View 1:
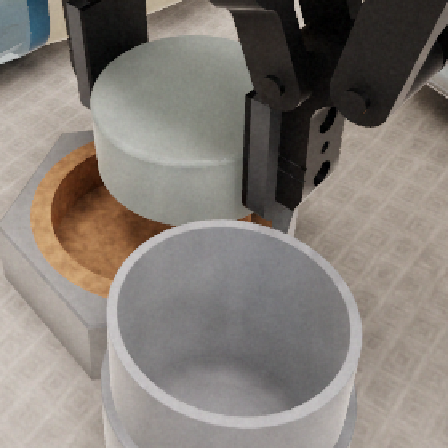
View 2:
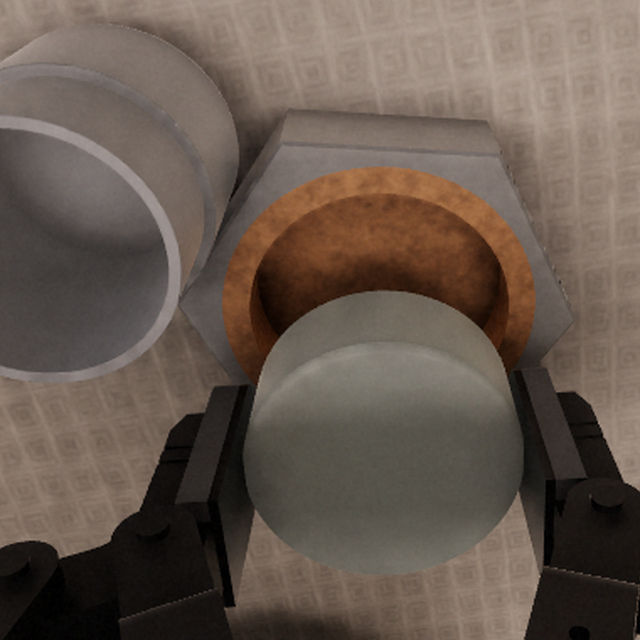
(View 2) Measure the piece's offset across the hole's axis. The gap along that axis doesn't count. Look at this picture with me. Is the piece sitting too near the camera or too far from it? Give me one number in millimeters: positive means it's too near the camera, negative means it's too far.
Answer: -16 mm

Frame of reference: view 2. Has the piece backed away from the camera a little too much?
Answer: Yes

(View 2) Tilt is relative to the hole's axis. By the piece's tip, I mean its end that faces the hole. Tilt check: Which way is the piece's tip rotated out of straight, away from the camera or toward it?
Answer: The tip is rotated 3.8° away from the camera.

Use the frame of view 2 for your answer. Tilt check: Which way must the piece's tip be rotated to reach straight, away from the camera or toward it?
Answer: The tip must be rotated 3.8° toward the camera.
